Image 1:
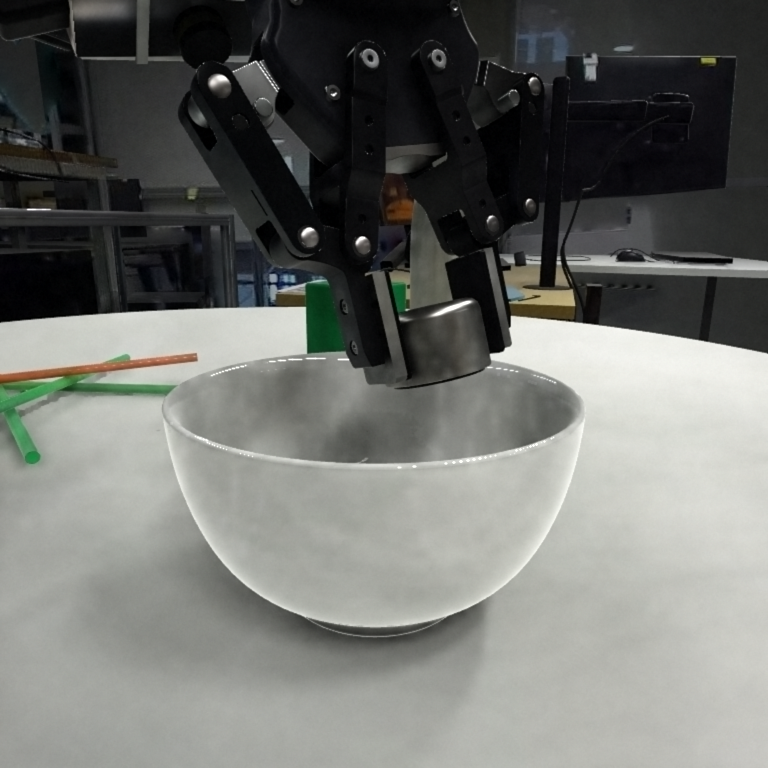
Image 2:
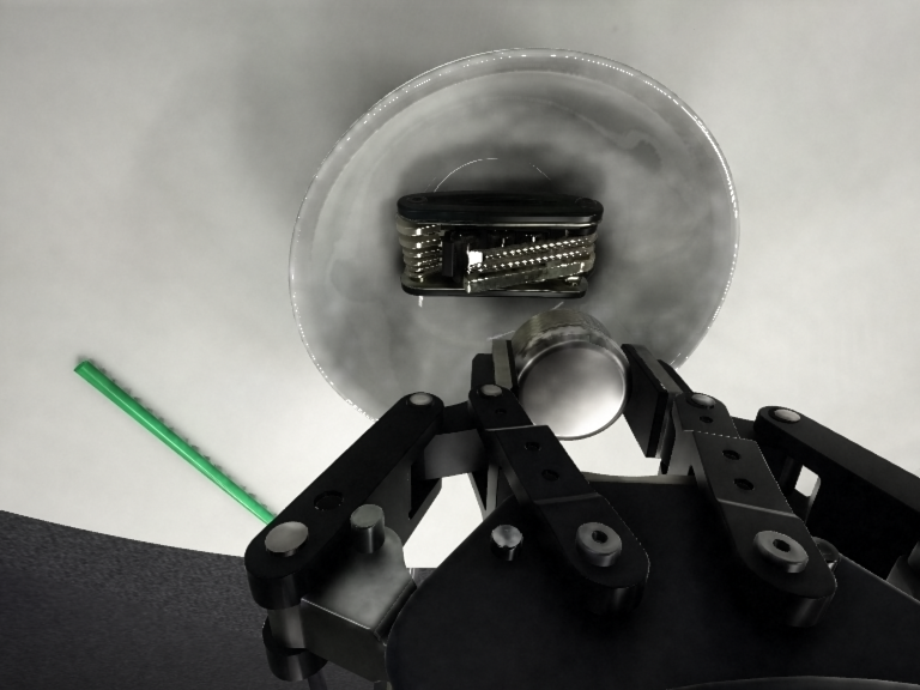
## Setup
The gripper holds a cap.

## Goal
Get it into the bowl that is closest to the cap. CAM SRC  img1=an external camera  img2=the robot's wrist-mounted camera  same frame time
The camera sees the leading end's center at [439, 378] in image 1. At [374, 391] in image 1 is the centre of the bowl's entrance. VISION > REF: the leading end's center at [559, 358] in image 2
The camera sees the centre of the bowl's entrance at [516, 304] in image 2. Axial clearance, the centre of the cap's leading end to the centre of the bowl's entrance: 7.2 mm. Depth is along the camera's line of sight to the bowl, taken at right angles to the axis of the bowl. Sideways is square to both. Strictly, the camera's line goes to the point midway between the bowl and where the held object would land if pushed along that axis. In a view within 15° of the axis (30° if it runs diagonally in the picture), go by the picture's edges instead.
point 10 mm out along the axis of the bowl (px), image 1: [374, 365]
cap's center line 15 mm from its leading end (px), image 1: [430, 337]
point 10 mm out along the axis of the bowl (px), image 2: [521, 321]
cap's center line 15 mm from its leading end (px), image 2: [566, 376]
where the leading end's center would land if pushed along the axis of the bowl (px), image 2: [554, 346]
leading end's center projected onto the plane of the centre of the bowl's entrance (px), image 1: [438, 397]

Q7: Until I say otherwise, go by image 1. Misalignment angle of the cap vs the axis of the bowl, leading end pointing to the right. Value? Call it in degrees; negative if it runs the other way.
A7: 13

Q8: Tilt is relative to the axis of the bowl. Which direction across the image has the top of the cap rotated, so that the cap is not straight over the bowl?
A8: Left

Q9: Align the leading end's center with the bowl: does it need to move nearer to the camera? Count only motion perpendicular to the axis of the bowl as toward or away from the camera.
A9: no

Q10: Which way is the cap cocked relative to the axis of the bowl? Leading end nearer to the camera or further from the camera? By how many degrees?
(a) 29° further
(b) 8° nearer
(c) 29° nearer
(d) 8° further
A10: b
